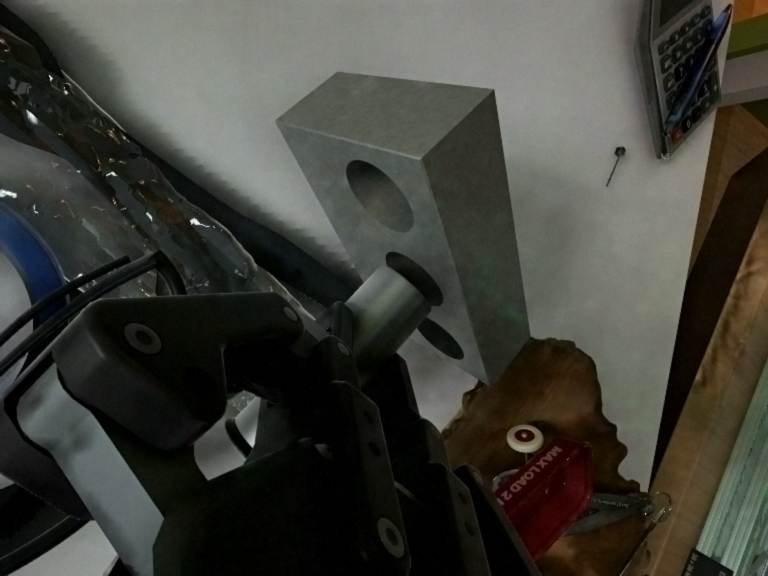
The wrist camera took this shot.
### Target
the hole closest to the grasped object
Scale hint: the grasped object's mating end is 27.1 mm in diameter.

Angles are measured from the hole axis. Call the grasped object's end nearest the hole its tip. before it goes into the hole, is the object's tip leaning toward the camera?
yes
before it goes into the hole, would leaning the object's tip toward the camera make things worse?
yes
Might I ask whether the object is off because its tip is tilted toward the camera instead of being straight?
Yes
